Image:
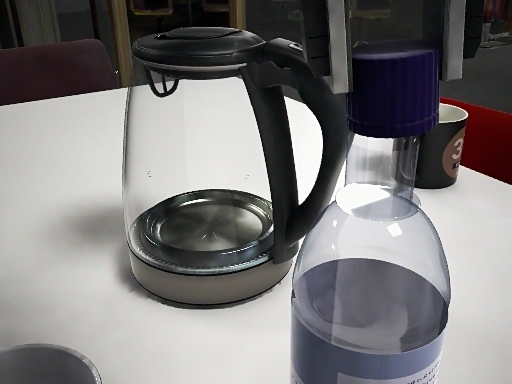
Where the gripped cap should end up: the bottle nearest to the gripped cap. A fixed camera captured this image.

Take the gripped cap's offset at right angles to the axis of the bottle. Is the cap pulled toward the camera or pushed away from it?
pulled
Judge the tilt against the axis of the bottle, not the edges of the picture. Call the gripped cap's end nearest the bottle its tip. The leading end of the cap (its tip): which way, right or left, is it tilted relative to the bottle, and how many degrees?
Right, 6°
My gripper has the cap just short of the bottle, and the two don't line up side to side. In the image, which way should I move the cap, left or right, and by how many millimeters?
Left, 2 mm
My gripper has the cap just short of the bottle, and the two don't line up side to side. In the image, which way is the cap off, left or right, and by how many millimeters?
Right, 2 mm
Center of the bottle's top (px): [377, 198]
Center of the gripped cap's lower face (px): [391, 123]
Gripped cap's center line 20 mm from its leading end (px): [391, 63]
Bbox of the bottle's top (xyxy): [335, 180, 420, 218]
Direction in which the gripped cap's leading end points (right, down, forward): [0.13, 0.89, 0.43]
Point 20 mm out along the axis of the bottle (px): [382, 147]
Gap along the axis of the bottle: 31 mm
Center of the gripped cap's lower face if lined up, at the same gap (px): [385, 118]
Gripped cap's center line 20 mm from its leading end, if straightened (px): [398, 63]
